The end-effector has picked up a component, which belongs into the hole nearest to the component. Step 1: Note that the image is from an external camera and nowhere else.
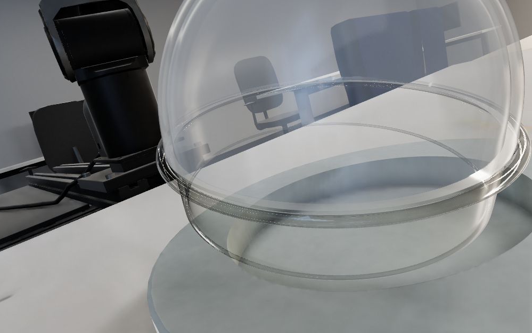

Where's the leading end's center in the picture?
(324,174)

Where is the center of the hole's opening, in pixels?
(361,202)

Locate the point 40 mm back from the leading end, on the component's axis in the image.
(321,24)

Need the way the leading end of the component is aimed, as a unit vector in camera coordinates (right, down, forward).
[0.11, 0.89, 0.44]

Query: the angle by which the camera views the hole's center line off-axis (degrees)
68°

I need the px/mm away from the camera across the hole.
1.3

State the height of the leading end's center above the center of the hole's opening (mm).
12.7 mm

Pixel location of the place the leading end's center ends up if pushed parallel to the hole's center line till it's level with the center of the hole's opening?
(334,215)

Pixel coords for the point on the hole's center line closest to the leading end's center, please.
(353,162)

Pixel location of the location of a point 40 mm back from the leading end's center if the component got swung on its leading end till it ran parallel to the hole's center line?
(289,31)

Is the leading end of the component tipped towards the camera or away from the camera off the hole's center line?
Away

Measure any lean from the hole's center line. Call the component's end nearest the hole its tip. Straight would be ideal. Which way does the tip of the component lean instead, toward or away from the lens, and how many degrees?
Away from the lens, 13°

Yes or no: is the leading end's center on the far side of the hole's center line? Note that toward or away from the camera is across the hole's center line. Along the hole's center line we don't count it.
No

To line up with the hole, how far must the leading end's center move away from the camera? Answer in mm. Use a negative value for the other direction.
5.8

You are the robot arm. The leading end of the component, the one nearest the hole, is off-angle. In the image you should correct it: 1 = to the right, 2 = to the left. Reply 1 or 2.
1
